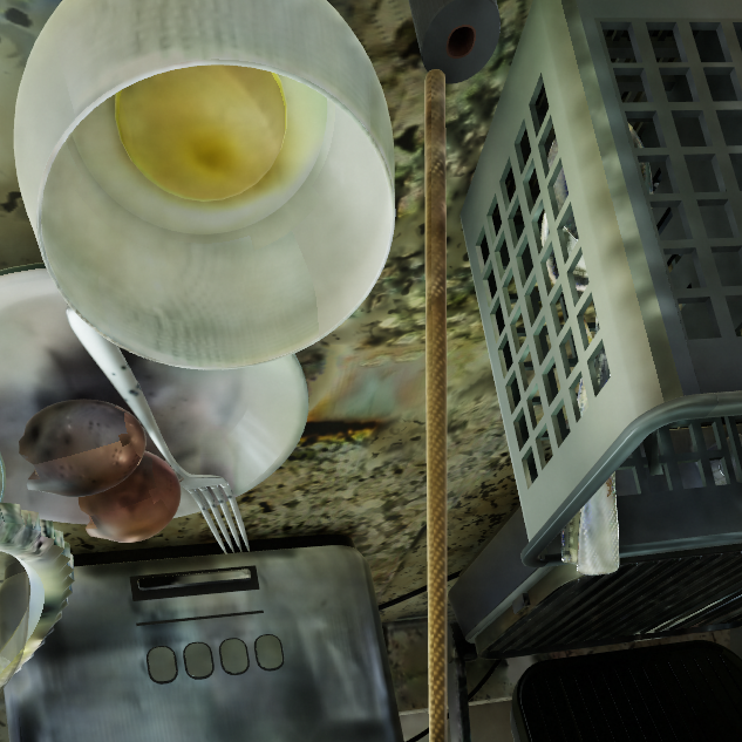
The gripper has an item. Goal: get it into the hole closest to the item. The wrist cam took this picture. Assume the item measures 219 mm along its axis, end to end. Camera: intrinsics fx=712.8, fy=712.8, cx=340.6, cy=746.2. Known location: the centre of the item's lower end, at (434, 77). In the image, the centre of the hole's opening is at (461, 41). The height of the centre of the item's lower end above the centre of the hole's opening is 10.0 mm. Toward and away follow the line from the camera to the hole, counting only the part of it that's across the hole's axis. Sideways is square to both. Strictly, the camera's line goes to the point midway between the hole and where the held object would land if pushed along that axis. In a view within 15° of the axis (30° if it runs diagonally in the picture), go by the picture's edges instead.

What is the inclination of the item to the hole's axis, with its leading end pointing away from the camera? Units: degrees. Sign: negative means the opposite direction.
0
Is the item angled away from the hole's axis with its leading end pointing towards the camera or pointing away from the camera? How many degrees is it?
0°
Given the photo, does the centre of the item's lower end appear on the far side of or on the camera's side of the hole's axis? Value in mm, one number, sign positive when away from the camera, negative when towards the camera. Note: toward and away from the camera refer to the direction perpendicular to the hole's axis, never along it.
-3.7
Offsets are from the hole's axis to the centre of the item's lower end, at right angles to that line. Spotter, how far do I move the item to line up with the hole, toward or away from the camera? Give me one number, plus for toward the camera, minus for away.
-3.7 mm
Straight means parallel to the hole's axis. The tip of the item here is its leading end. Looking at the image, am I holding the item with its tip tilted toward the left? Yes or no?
No
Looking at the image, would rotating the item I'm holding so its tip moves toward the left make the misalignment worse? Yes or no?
No
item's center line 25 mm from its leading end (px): (435, 167)
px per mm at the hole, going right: 4.3
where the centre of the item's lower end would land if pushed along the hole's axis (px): (427, 45)
